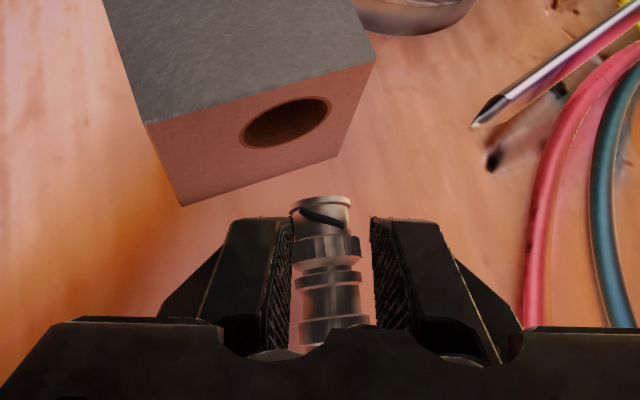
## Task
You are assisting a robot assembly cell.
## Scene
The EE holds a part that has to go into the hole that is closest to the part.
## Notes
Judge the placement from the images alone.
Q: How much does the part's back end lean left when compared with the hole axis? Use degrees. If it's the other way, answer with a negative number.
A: 15
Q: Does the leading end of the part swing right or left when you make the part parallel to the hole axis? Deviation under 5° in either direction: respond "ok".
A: Left
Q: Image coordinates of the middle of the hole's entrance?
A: (285,124)
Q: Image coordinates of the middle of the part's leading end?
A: (319,204)
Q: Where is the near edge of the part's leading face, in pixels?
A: (316,196)
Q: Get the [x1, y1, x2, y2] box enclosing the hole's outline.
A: [242, 98, 328, 147]
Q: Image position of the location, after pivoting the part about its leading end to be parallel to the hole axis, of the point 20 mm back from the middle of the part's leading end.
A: (356,294)
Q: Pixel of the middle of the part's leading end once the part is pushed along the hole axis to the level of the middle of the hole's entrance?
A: (285,123)
